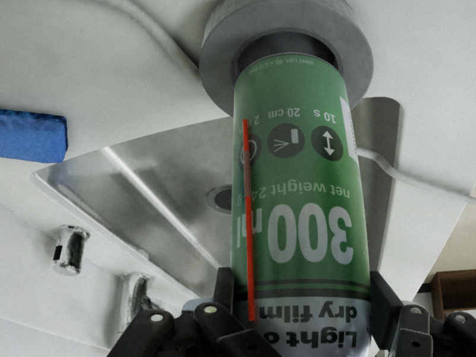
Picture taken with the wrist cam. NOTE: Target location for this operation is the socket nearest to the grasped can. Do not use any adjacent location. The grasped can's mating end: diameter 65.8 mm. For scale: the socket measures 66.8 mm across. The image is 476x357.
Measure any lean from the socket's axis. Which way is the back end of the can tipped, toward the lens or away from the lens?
Away from the lens
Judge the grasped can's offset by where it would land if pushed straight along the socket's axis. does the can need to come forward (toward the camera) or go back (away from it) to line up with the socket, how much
back, 4.9 mm
